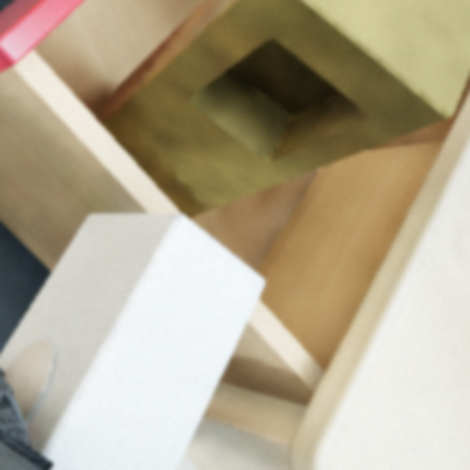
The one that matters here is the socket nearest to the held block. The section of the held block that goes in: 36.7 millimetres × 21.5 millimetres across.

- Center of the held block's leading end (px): (171, 243)
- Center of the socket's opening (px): (269, 108)
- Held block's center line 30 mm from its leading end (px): (86, 395)
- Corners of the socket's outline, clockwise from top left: (186, 100), (271, 36), (371, 117), (268, 163)
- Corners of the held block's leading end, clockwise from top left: (88, 211), (181, 210), (269, 281), (163, 268)
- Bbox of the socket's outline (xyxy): [186, 36, 371, 163]
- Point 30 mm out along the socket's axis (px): (200, 228)
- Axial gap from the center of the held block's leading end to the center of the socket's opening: 34.1 mm
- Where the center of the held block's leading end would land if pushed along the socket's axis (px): (250, 108)
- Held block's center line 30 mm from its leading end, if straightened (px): (83, 393)

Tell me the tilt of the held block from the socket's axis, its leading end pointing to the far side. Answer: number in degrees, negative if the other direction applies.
-3

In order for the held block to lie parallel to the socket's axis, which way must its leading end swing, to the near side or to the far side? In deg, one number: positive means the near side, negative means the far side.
-3

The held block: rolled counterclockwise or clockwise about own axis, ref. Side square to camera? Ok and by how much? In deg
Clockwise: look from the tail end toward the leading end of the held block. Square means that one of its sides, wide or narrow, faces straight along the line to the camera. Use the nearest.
Clockwise, 27°

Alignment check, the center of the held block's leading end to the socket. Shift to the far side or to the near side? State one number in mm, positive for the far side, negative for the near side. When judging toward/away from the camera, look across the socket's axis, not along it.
-3.9

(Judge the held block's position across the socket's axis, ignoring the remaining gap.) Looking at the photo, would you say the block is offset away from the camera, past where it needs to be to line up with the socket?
Yes

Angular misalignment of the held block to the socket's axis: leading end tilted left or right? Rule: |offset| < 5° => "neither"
neither

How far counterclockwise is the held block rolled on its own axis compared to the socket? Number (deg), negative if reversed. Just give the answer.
-12

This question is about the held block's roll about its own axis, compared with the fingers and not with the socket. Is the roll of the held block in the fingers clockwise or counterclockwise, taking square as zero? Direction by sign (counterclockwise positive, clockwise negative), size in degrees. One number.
9
